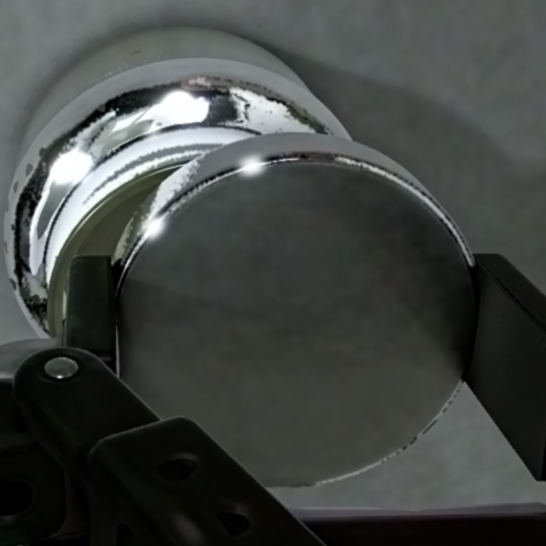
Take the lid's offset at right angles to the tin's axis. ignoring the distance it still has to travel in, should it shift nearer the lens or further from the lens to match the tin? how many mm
further from the lens, 0.8 mm

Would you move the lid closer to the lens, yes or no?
No

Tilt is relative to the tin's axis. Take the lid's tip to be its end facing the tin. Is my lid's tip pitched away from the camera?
Yes.

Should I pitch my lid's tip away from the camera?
No.

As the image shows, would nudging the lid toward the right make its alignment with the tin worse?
Yes
